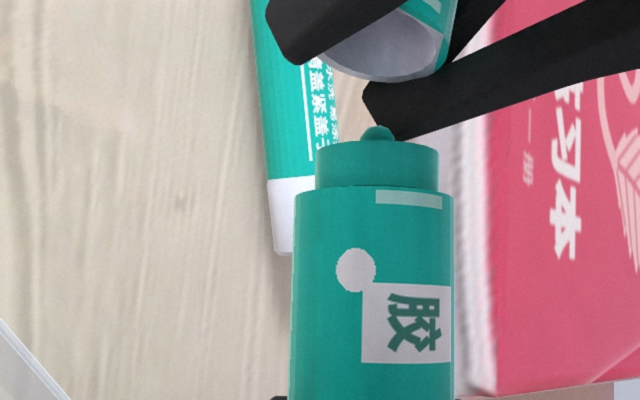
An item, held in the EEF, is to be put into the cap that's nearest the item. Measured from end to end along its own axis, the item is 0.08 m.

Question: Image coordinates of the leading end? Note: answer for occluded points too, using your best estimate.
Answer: (377, 126)

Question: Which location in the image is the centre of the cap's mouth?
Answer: (373, 43)

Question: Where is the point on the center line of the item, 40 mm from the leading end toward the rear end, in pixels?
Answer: (374, 381)

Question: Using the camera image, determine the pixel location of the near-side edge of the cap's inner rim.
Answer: (380, 5)

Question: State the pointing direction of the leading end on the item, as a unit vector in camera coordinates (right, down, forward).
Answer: [0.02, -0.99, 0.16]

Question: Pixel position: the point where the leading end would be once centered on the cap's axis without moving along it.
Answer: (355, 122)

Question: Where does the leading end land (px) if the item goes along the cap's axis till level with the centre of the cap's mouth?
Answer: (394, 46)

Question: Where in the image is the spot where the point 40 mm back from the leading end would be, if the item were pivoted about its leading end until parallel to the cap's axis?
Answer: (324, 375)

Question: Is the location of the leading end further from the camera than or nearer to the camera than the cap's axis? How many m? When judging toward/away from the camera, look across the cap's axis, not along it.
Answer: nearer, 0.0004 m

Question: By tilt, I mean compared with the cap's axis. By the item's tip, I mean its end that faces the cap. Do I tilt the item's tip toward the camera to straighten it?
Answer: No.

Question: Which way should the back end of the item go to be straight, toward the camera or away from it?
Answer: Toward the camera, by 10°.

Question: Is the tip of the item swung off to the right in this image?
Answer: No.

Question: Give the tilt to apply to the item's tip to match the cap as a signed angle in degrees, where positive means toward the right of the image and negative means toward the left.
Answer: +11°
